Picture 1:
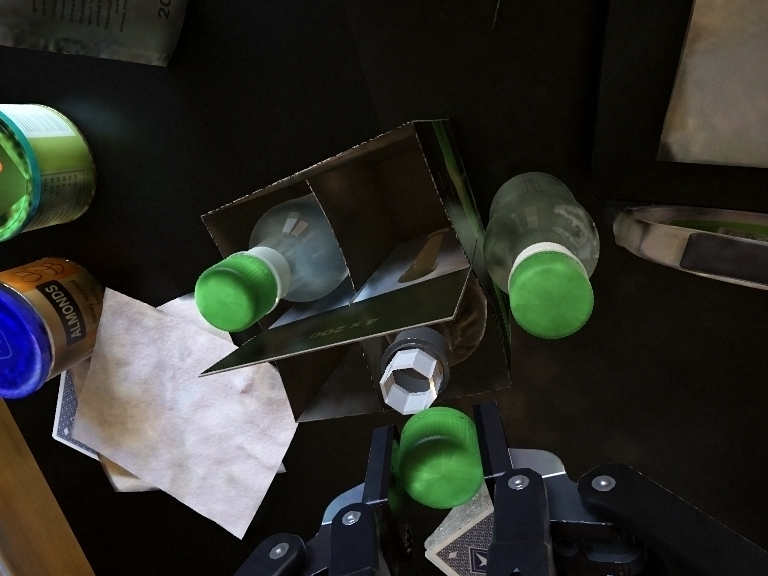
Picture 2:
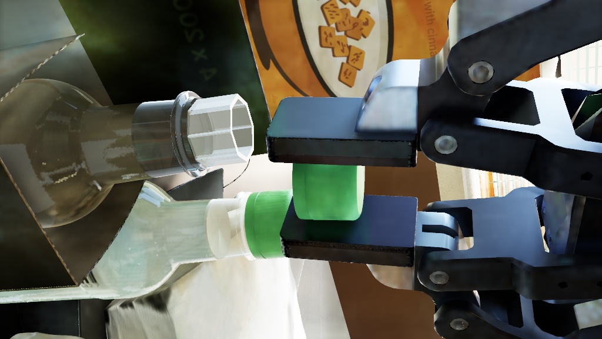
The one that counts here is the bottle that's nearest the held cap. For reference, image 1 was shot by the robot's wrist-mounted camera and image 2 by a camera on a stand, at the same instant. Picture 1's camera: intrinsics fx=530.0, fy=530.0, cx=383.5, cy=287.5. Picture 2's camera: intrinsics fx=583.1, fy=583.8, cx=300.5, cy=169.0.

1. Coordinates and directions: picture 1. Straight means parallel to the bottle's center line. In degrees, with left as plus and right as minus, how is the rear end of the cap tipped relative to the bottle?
-7°
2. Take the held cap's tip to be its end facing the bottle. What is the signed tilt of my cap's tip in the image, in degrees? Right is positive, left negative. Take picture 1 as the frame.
-7°
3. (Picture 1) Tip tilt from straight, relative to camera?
3° away from the camera.
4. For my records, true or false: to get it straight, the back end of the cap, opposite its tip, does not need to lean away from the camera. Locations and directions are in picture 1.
False
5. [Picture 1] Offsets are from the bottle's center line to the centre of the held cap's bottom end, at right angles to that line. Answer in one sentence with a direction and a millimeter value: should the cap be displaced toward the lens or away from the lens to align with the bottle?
It should be displaced 4 mm toward the lens.
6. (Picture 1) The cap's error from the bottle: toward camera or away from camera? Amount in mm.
Away from camera, 4 mm.
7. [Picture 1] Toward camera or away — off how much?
4 mm away from the camera.
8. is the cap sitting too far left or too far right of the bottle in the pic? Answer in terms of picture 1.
too far right
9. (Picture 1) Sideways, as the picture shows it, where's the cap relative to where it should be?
Too far right
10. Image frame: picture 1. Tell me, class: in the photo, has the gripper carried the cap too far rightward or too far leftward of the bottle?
It has carried it too far rightward.
